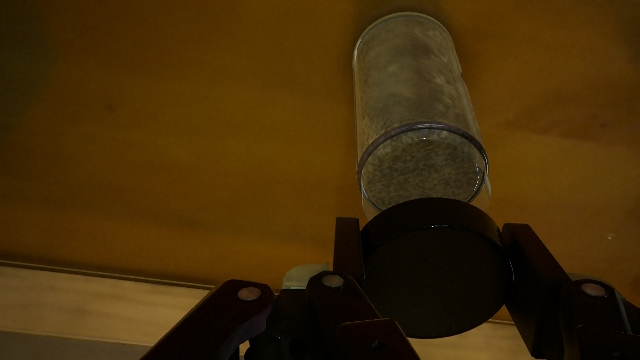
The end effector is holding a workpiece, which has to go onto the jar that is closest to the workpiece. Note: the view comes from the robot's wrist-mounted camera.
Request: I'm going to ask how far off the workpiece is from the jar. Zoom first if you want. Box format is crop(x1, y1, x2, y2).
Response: crop(320, 20, 590, 290)
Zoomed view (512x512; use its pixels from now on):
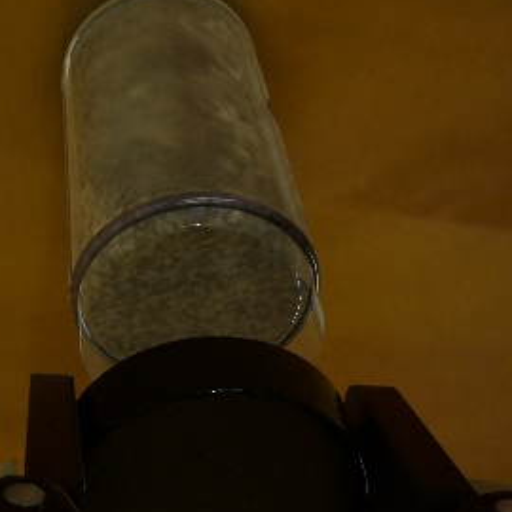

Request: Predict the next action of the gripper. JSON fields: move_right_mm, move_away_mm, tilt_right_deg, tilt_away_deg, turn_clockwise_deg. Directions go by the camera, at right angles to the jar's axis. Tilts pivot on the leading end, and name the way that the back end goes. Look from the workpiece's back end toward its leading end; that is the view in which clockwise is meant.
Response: {"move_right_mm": 2.2, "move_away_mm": -3.6, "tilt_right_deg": -2, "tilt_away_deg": 7, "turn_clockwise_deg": 0}

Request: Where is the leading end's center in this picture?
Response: [202, 449]

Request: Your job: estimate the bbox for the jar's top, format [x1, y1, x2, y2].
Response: [80, 249, 324, 420]

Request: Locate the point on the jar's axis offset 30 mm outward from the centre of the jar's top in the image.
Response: [223, 487]

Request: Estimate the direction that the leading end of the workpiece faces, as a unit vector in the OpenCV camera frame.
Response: [0.02, -0.58, 0.82]

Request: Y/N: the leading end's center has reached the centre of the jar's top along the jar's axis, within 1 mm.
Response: no

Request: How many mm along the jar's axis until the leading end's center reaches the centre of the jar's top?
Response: 19.6 mm

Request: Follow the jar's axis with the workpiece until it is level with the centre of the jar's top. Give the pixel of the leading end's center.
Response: [189, 358]

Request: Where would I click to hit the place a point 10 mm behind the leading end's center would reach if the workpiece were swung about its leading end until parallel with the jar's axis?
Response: [209, 502]
